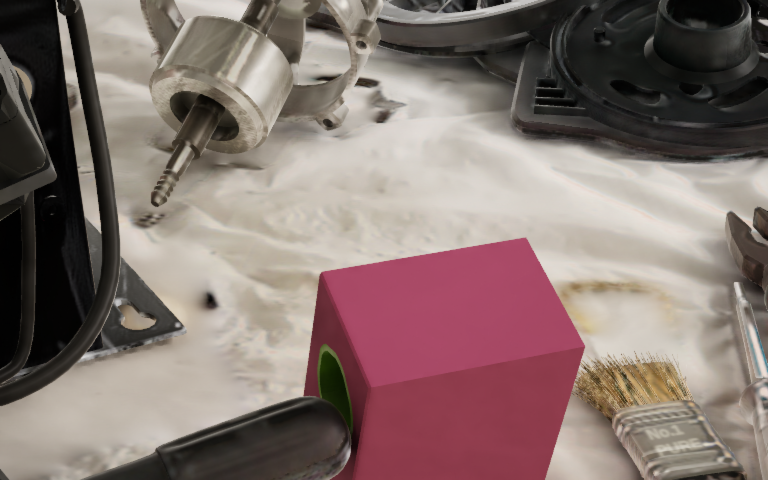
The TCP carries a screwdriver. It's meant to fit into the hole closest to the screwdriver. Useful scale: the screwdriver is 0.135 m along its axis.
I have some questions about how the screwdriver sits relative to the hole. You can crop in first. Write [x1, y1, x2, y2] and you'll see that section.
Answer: [190, 190, 480, 480]
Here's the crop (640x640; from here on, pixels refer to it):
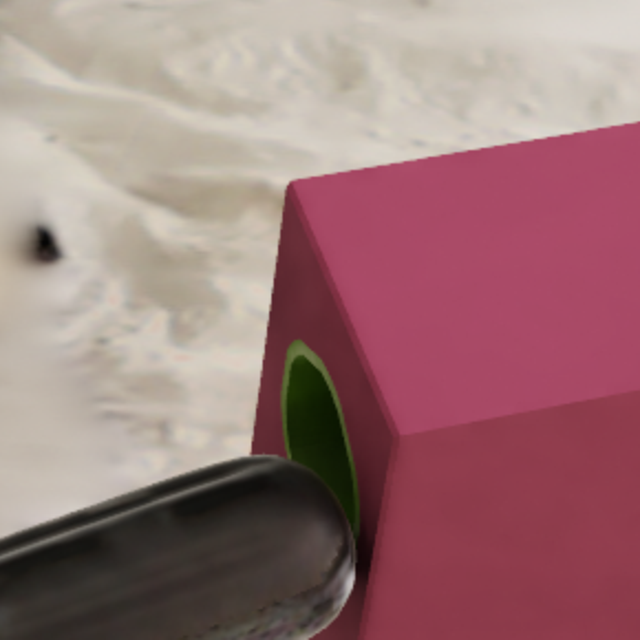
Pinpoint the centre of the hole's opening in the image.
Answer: (319, 458)
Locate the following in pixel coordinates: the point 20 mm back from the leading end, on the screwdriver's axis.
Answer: (161, 589)
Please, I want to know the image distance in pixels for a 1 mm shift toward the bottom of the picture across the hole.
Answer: 9.5
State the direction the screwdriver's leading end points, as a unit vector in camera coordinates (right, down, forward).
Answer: [0.92, -0.31, 0.25]
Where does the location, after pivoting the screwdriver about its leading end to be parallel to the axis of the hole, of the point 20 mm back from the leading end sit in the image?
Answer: (156, 560)
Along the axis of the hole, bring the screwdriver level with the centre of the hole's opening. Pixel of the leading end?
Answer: (353, 521)
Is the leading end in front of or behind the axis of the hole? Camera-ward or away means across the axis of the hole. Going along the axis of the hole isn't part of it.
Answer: in front
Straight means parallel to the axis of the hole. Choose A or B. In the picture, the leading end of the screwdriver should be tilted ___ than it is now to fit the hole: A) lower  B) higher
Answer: A
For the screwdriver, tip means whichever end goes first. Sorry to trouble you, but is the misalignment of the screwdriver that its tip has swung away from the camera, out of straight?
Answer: No
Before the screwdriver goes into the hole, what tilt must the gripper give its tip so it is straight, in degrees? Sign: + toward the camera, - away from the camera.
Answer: -4°
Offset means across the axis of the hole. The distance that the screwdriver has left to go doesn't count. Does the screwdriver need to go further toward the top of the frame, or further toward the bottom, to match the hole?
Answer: Further toward the top
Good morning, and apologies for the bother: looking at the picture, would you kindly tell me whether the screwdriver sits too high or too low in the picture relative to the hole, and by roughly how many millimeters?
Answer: Too low, by 7.1 mm
